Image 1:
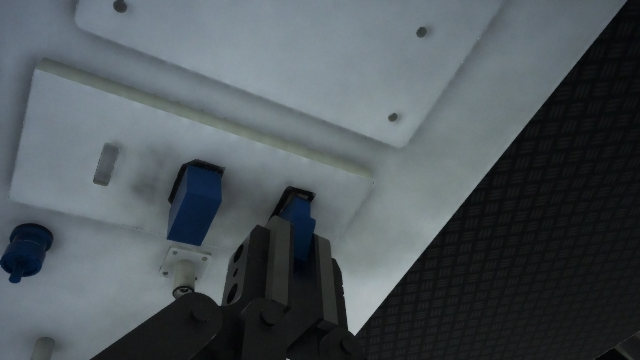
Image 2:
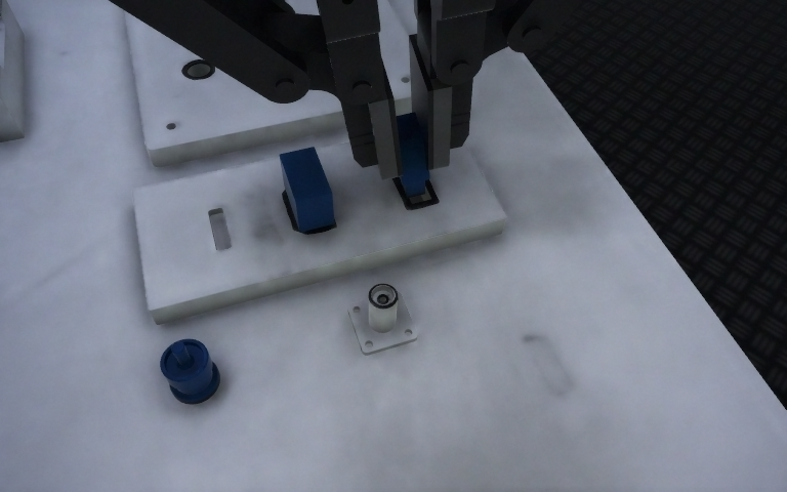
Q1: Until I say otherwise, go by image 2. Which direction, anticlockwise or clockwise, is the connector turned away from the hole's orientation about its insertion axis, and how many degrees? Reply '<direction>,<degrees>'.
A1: clockwise,6

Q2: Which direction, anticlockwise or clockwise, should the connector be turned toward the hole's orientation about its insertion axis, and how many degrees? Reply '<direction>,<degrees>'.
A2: anticlockwise,6

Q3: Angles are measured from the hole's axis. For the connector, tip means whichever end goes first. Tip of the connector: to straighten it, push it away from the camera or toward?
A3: Toward

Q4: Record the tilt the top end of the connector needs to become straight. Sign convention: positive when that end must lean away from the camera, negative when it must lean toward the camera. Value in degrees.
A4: 9°

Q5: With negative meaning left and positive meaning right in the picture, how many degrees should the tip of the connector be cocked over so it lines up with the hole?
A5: -5°

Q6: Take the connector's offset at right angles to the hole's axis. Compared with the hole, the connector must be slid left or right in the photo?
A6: Right

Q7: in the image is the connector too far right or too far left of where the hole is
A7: too far left

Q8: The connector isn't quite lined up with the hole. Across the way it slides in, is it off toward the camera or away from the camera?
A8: away

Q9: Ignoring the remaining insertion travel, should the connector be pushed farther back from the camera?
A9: No.
